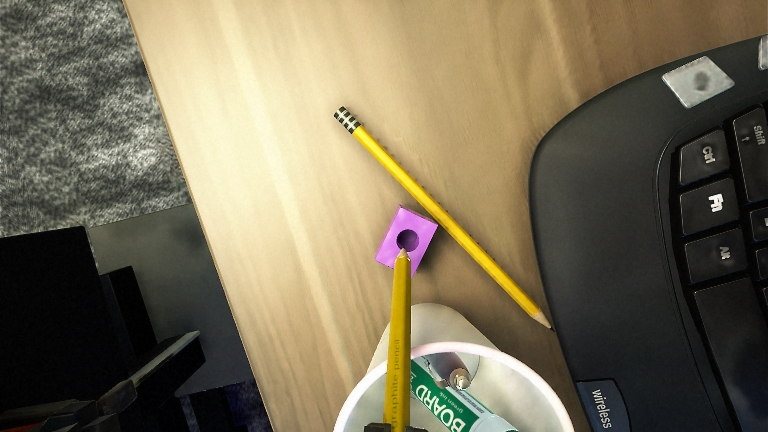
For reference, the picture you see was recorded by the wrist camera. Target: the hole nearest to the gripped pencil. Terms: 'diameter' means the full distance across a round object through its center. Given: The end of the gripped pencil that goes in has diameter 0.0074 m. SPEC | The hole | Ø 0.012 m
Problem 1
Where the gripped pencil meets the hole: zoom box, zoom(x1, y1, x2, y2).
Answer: zoom(360, 200, 460, 300)
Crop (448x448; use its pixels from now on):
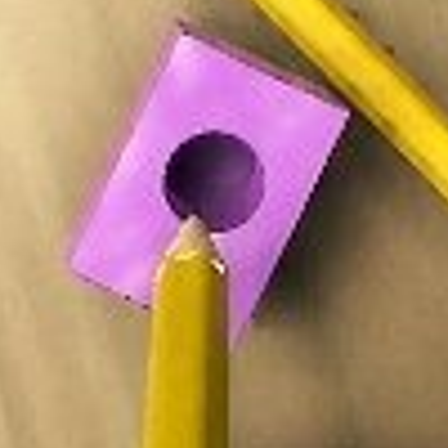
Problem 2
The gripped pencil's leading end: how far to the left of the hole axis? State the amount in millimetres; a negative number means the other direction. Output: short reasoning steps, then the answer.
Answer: Leading end at (195, 207), hole at (214, 182)
Gap along the axis ≈ 19.7 mm
Pushed straight in, it lands at (190, 183)
Its miss has a component of 24.0 px to the left
Scale that way ≈ 8.6 px/mm
Offset = 24.0 / 8.6 = 2.8 mm
Final answer: 2.8
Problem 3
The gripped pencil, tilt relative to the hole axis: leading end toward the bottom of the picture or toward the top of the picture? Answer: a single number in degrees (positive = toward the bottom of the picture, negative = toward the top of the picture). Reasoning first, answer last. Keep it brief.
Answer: Leading end at (195, 207)
30 mm back along its center line: (189, 352)
If it were straight, that would be at (205, 254)
The difference has a component of 100.7 px toward the bottom of the picture
At about 10.64 px/mm, that's 100.7 / 10.64 = 9.5 mm
Its tail end leans asin(9.5 / 30) = 18° that way, so its leading end points toward the top of the picture
Final answer: -18
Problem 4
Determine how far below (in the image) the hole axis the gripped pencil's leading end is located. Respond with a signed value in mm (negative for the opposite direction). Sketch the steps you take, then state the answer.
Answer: Leading end at (195, 207), hole at (214, 182)
Gap along the axis ≈ 19.7 mm
Pushed straight in, it lands at (190, 183)
Its miss has a component of 1.1 px toward the bottom of the picture
Scale that way ≈ 8.53 px/mm
Offset = 1.1 / 8.53 = 0.1 mm
Final answer: 0.1
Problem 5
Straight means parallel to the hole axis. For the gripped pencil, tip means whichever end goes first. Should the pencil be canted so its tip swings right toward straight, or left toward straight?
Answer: Left
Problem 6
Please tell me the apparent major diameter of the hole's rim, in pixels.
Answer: 104 px
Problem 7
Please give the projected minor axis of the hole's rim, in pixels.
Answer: 101 px
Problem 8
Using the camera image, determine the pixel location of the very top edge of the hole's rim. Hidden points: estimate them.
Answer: (214, 130)
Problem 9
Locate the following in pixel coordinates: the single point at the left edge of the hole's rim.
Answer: (162, 182)
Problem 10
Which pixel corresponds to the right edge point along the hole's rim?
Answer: (266, 182)
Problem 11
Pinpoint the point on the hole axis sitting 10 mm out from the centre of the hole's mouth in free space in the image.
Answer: (217, 194)
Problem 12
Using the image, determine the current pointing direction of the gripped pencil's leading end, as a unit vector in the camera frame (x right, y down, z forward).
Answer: [0.06, -0.39, 0.92]
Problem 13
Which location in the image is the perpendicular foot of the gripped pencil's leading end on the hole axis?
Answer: (221, 206)
